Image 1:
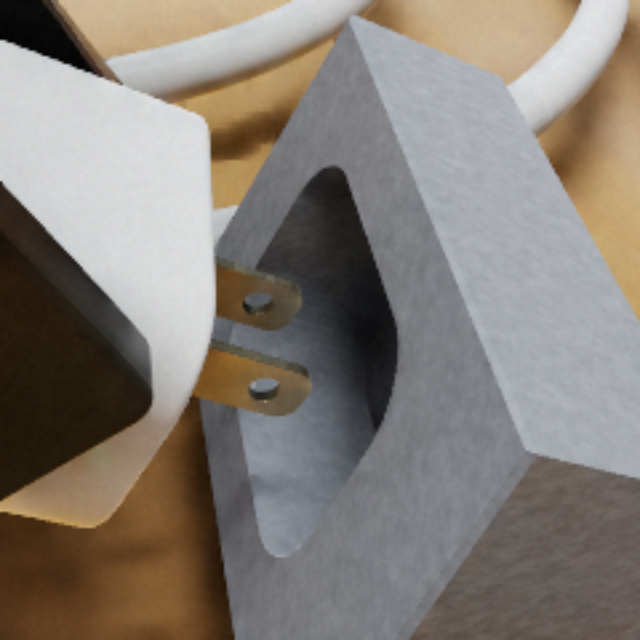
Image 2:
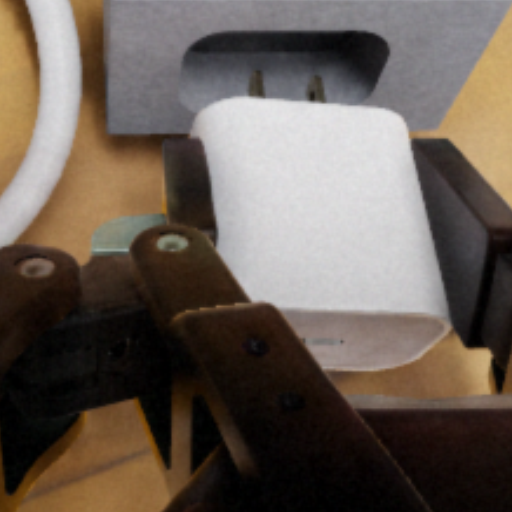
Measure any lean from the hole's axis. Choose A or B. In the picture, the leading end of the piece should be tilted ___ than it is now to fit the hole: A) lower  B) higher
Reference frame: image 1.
B
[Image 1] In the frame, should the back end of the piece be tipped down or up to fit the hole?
down
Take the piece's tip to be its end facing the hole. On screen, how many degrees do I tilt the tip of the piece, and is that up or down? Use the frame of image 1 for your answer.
2°, up
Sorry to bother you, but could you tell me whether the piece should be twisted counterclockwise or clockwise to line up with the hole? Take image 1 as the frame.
Counterclockwise
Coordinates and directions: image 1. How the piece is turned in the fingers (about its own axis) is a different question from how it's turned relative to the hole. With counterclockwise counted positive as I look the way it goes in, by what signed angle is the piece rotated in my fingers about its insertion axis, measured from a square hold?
-8°
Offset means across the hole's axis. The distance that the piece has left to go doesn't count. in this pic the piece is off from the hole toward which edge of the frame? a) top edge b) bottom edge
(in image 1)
b
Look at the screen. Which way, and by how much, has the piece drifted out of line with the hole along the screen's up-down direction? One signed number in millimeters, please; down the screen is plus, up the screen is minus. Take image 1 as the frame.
+1 mm
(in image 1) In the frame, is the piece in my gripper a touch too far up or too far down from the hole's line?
down
